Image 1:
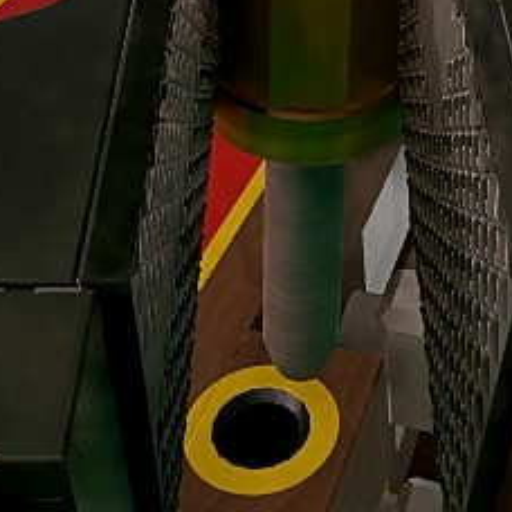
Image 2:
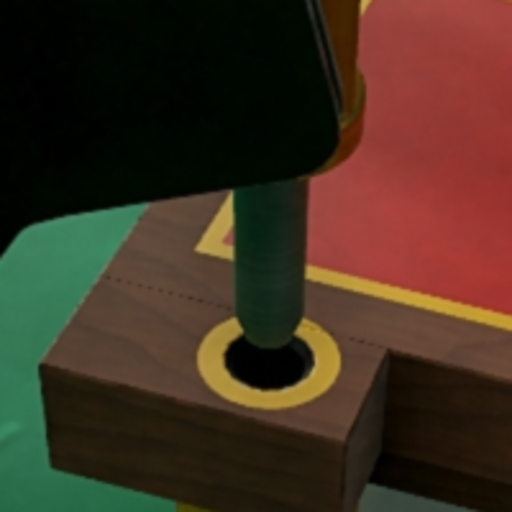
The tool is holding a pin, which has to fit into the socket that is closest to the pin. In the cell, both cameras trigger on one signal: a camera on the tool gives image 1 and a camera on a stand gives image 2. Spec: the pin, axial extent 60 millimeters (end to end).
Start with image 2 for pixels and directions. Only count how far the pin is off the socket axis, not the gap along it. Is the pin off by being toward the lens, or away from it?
Toward the lens, 3.8 mm.
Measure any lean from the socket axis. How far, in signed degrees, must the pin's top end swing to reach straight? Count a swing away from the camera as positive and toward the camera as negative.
+5°
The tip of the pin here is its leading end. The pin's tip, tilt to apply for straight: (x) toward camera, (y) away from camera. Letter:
x
